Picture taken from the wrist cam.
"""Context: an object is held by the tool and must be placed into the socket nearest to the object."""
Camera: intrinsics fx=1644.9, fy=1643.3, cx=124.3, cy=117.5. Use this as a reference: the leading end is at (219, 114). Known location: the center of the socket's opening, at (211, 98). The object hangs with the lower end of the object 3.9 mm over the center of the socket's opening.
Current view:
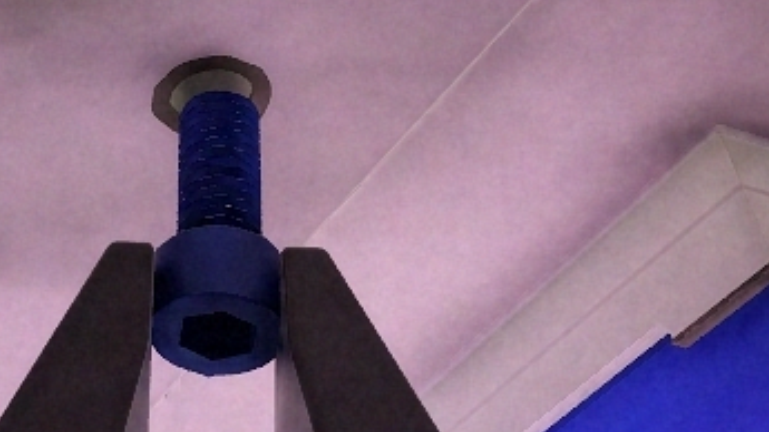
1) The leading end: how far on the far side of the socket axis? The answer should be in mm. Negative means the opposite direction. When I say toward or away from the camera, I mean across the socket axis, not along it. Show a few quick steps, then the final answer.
Leading end at (219, 114), socket at (211, 98)
Gap along the axis ≈ 3.9 mm
Pushed straight in, it lands at (214, 86)
Its miss has a component of 10.8 px nearer to the camera
Scale that way ≈ 6.25 px/mm
Offset = 10.8 / 6.25 = 1.7 mm
So: -1.7
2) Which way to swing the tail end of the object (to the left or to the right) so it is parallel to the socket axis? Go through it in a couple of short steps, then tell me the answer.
Leading end at (219, 114)
20 mm back along its center line: (215, 264)
If it were straight, that would be at (248, 272)
The difference has a component of 31.0 px to the left
At about 10.56 px/mm, that's 31.0 / 10.56 = 2.9 mm
Its tail end leans asin(2.9 / 20) = 8° that way, so its leading end points to the right
So: right
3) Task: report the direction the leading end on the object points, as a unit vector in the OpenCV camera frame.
[0.06, -0.71, 0.70]
